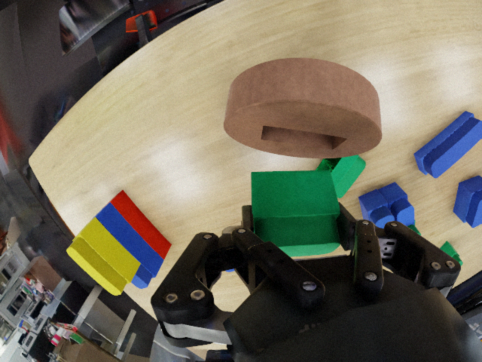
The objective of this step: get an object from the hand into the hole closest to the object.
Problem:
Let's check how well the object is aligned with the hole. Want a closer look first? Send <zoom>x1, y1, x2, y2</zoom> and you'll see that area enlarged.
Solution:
<zoom>170, 60, 380, 270</zoom>
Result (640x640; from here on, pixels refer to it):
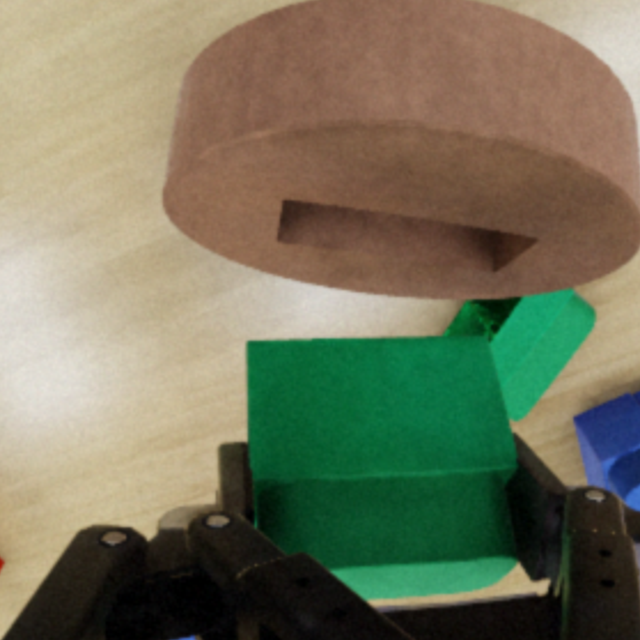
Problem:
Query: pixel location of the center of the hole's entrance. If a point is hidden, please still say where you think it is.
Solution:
(402, 239)
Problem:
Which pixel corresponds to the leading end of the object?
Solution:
(363, 371)
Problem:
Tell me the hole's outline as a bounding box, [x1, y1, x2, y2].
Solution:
[276, 199, 541, 273]
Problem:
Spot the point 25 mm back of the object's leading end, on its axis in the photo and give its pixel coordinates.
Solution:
(374, 455)
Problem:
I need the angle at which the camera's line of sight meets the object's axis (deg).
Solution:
57
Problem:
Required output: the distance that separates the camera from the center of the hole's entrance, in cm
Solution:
18.3 cm
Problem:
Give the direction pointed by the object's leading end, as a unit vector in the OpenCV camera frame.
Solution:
[0.00, -0.83, 0.56]
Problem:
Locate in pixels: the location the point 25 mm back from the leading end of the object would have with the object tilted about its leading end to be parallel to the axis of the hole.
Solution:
(352, 465)
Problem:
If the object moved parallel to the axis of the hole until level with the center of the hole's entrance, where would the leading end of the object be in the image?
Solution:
(373, 247)
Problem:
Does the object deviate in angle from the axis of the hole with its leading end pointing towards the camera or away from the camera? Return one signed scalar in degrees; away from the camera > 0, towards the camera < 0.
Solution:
26
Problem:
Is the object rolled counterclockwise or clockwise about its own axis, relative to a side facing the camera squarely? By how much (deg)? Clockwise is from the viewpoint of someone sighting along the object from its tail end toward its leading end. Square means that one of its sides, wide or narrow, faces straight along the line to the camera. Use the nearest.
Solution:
12° clockwise
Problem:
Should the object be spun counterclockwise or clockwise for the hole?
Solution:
Clockwise
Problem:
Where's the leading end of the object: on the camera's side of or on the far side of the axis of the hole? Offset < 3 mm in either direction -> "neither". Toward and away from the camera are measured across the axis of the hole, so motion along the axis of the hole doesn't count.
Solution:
far side
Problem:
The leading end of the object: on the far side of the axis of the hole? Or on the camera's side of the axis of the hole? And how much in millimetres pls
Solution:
9.3 mm to the far side
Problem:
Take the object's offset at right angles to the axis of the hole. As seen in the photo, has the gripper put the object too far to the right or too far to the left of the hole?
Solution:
It has put it too far to the left.
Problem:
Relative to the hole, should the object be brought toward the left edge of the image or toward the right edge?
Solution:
It should be brought toward the right edge.
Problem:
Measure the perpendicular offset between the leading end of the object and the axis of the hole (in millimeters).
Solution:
12.0
